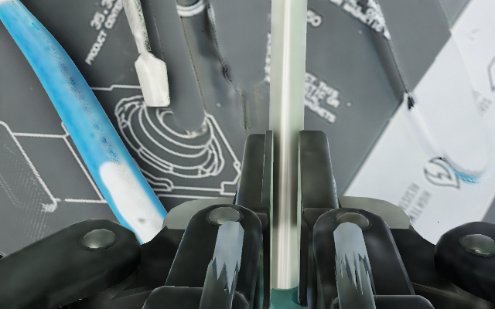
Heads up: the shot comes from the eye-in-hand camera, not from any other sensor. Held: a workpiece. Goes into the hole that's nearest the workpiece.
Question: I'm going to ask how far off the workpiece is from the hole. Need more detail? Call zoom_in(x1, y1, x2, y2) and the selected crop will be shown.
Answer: zoom_in(210, 109, 410, 309)
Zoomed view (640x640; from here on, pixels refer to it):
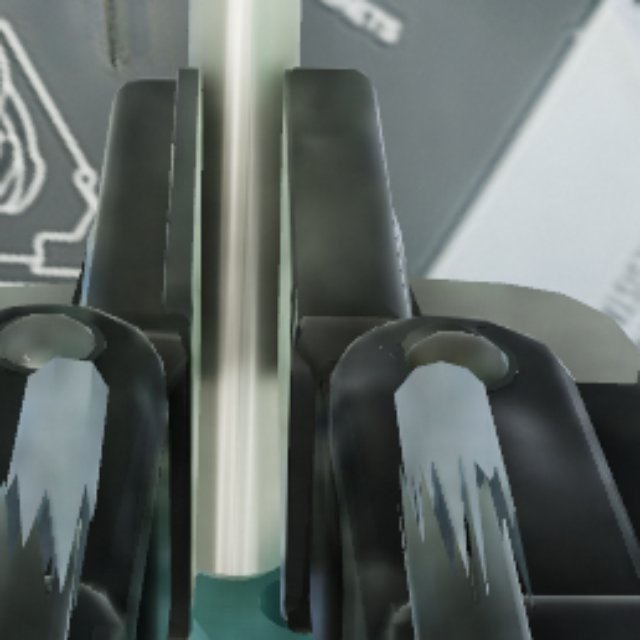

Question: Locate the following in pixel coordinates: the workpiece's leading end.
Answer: (232, 564)

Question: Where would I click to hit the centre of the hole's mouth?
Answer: (323, 604)

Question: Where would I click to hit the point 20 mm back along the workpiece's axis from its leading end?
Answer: (238, 304)

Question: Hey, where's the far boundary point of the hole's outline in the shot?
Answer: (322, 573)

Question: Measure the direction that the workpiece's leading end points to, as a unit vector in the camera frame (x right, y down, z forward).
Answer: [-0.01, 0.99, 0.15]

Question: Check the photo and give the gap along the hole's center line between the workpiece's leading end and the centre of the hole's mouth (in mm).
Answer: 2

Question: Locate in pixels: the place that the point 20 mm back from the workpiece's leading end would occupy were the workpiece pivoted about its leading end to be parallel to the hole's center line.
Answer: (237, 312)

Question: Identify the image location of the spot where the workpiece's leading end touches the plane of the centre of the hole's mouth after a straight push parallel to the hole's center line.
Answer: (231, 589)

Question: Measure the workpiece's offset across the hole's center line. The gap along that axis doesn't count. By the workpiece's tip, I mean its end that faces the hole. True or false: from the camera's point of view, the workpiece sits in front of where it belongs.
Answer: False

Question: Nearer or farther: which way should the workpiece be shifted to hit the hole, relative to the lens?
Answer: Nearer

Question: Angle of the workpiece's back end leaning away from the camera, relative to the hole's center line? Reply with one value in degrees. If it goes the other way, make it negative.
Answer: 6

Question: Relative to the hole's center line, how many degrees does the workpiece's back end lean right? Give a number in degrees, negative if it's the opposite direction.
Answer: 0

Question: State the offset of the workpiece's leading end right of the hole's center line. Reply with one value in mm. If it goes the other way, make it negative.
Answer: -7

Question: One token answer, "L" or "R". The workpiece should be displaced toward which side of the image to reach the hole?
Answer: R

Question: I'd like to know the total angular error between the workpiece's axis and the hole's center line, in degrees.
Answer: 6

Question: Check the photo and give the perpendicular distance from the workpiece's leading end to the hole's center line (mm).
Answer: 7
